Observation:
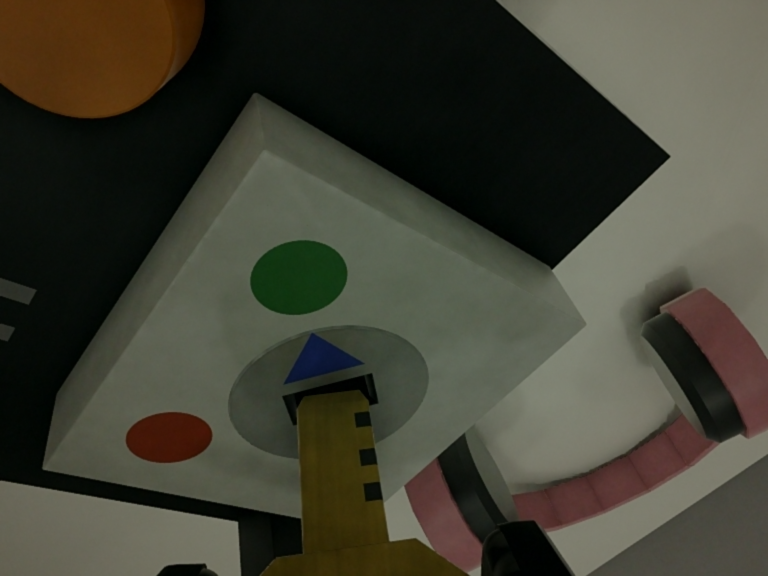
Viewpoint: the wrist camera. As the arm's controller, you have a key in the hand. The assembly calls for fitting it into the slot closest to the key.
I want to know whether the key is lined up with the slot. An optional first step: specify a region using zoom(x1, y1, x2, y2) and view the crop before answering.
zoom(220, 286, 510, 576)
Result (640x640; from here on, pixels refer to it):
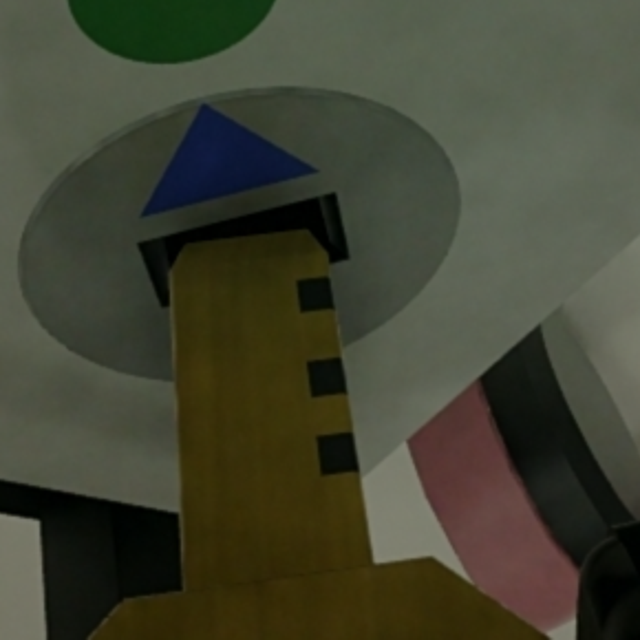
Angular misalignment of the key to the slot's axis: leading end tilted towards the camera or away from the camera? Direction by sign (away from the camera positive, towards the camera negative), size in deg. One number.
+1
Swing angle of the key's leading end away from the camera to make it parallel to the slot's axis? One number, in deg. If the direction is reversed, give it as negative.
-1
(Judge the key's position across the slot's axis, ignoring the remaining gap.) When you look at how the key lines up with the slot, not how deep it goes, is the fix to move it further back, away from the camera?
Yes
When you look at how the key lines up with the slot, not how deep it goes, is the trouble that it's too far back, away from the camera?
No
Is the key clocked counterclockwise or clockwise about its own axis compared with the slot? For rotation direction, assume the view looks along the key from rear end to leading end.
clockwise
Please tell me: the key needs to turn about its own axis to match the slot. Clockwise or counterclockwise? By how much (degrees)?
counterclockwise, 6°
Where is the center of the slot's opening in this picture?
[246, 251]
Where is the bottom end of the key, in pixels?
[247, 243]
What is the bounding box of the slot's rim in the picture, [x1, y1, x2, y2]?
[148, 200, 339, 300]
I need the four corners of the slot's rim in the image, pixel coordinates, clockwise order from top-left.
[148, 246], [327, 200], [339, 255], [168, 300]
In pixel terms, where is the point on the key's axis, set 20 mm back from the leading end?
[274, 527]
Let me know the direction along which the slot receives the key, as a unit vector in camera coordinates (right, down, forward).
[-0.22, -0.65, 0.73]
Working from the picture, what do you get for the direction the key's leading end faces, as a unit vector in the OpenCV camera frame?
[-0.14, -0.65, 0.75]
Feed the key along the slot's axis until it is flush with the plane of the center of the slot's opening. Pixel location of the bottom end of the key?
[243, 226]
